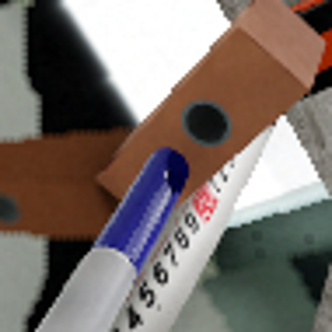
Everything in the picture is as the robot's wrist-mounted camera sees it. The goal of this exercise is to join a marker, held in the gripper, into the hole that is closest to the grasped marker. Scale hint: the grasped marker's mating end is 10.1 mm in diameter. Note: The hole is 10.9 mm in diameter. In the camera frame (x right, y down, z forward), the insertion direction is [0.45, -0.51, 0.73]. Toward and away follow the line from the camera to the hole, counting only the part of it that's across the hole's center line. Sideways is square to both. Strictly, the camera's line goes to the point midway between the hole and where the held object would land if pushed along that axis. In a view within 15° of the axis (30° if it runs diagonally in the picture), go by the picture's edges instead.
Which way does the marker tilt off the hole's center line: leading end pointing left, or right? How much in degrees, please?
2° left
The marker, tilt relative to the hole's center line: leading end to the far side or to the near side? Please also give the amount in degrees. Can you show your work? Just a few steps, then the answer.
Leading end at (169,166)
50 mm back along its center line: (87,309)
If it were straight, that would be at (69,320)
The difference has a component of 17.3 px to the near side
At about 3.18 px/mm, that's 17.3 / 3.18 = 5.4 mm
Its tail end leans asin(5.4 / 50) = 6° that way, so its leading end points to the far side
Final answer: 6° to the far side
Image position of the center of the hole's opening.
(206,123)
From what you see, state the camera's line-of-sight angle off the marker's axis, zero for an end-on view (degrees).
34
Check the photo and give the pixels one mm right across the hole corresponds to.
4.0
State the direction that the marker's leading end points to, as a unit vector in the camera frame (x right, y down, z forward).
[0.39, -0.45, 0.80]
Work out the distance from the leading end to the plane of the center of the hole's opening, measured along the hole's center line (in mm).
17.6
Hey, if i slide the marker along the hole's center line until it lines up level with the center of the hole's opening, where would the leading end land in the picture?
(193,128)
